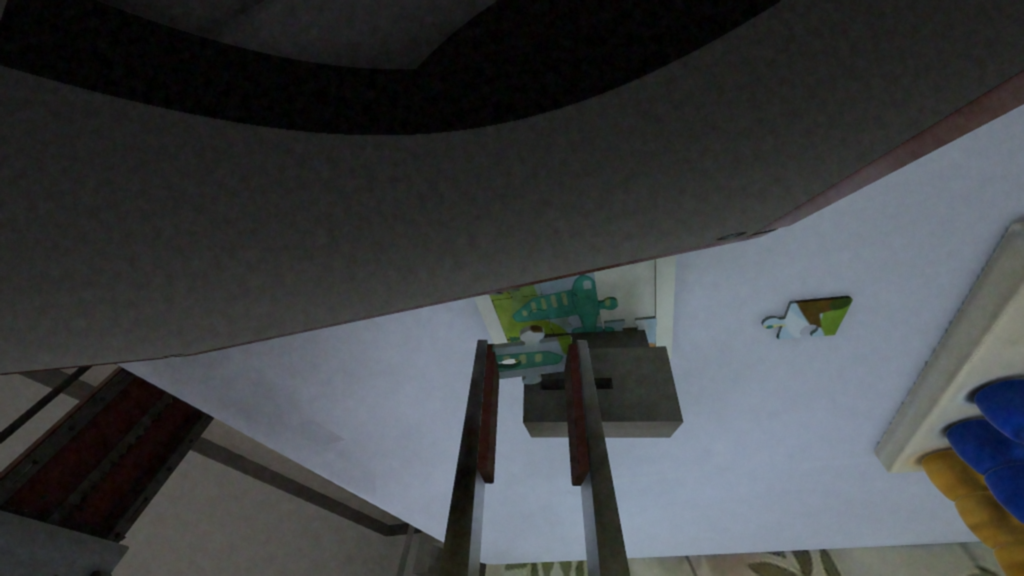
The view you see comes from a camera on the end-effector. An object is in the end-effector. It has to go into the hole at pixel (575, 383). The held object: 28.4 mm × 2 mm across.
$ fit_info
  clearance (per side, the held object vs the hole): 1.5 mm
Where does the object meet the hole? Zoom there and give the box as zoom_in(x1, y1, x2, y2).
zoom_in(400, 230, 680, 510)
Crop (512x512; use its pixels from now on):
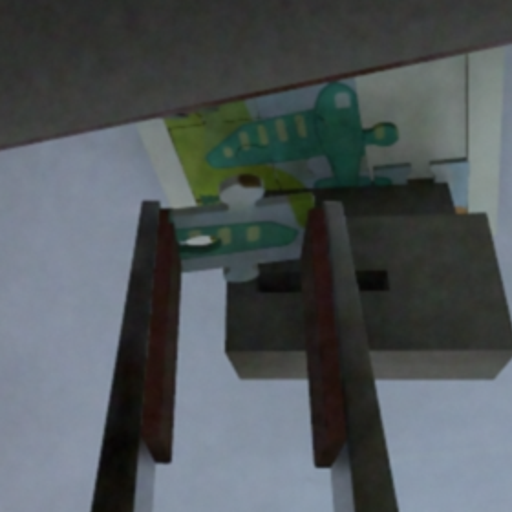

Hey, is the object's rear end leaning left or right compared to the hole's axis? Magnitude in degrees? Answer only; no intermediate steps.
7° right

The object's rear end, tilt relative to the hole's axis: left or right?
right

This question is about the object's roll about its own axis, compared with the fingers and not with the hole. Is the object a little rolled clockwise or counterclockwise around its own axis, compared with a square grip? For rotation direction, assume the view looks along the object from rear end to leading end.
counterclockwise

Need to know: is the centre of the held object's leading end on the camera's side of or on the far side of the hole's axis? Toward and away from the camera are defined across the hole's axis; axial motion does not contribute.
far side

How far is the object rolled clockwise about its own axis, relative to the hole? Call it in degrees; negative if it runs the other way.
-9
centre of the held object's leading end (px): (240, 278)
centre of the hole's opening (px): (320, 281)
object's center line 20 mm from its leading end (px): (241, 244)
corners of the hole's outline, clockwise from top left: (255, 273), (387, 269), (389, 290), (255, 293)
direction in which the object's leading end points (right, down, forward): [0.04, 0.58, 0.81]
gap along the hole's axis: 2.0 mm
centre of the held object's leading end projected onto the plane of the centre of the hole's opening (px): (241, 280)
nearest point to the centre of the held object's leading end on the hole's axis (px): (320, 278)
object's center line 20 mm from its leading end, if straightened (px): (229, 245)
